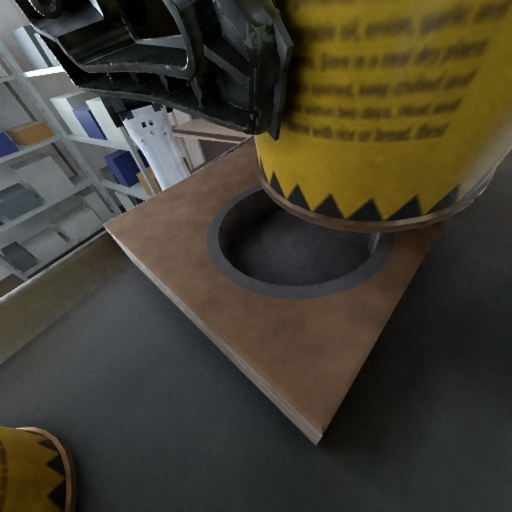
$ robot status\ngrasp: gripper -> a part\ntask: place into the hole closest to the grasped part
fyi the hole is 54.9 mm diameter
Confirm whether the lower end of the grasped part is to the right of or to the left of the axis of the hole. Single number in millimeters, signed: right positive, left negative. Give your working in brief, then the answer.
Bottom at (358, 154), hole at (293, 222)
Gap along the axis ≈ 23.2 mm
Pushed straight in, it lands at (346, 223)
Its miss has a component of 52.4 px right
Scale that way ≈ 2.99 px/mm
Offset = 52.4 / 2.99 = 17.5 mm
Answer: 17.5
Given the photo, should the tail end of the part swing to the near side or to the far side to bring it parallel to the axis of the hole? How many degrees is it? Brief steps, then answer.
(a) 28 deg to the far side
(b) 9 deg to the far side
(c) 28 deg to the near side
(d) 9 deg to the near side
If it were straight, the part would be seen about 66° from end-on
It's seen about 57° from end-on
Its tail end leans 66 - 57 = 9° to the near side, so its bottom points to the far side
Answer: b
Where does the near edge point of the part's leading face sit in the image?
(363, 234)
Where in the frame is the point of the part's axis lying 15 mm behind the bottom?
(373, 87)
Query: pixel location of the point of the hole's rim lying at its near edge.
(281, 285)
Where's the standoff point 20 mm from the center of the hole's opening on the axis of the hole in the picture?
(291, 168)
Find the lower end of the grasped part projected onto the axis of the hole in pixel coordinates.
(291, 157)
